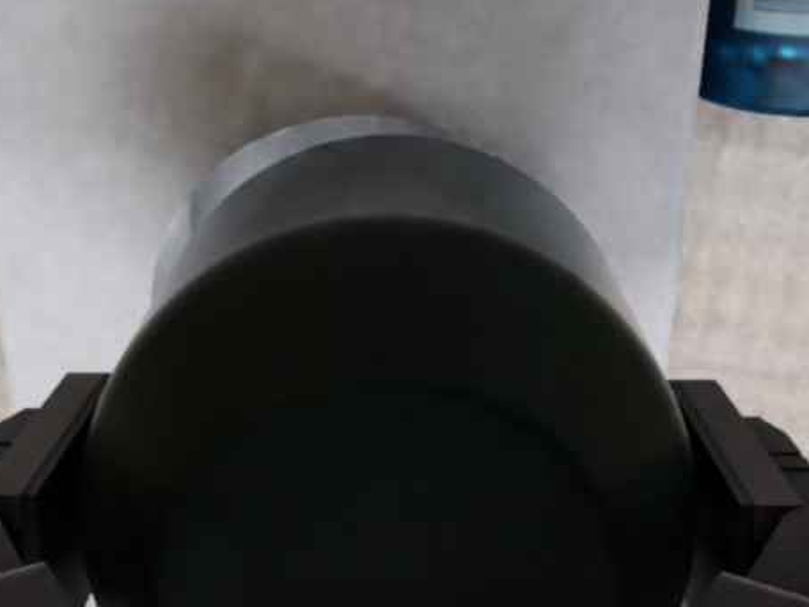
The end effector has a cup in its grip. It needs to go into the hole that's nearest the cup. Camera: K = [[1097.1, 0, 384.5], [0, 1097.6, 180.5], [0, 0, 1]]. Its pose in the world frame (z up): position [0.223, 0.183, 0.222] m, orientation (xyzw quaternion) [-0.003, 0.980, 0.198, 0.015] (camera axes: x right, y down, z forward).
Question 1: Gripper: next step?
Swing the cup's rear end 13° farther from the camera, pivoting on its leading end. Shift the cup 4.8 mm left and 4.3 mm farther from the camera. Then guide it straight in.

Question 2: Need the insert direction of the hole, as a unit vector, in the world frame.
[0.00, 0.00, -1.00]

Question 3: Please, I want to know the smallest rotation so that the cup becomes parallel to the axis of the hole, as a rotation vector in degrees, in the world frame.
[-13, 1, 0]

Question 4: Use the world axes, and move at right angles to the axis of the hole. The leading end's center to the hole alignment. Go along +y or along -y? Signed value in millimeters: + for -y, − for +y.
-4.0
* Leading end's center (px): (391, 373)
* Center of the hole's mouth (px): (366, 319)
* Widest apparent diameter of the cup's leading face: 481 px
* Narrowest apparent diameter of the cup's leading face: 457 px
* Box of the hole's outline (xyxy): [152, 115, 583, 494]
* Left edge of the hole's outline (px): (151, 304)
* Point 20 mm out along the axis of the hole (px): (360, 381)
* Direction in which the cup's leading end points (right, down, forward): [0.01, -0.17, 0.99]
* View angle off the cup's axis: 20°
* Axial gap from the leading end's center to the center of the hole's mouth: 23.7 mm
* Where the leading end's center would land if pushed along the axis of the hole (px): (394, 300)
